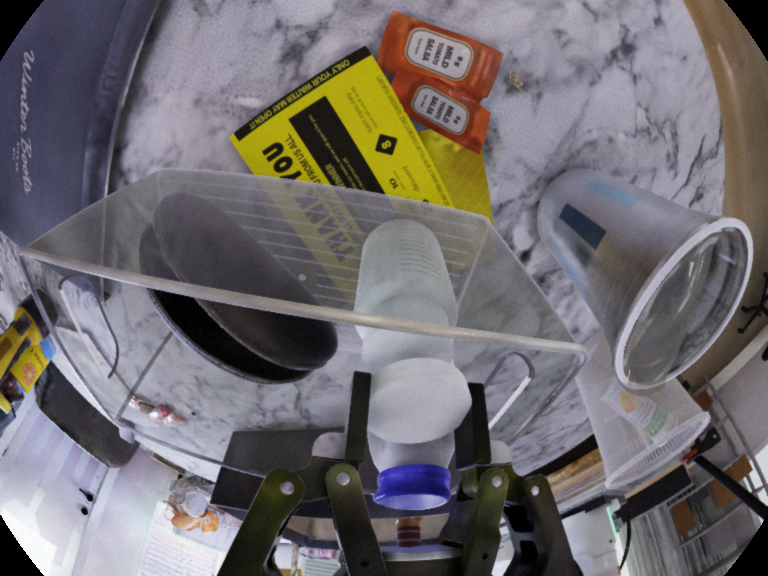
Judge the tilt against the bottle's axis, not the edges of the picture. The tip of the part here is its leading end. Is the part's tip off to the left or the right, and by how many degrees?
The left, 3°
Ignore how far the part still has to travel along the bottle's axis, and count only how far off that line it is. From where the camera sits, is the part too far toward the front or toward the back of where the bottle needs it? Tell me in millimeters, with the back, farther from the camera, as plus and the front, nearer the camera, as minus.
+13.5 mm
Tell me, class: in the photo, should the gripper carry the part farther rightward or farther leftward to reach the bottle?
It should carry it farther leftward.
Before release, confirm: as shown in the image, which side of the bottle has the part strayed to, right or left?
Right
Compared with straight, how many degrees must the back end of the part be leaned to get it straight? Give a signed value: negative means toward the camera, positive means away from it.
+5°
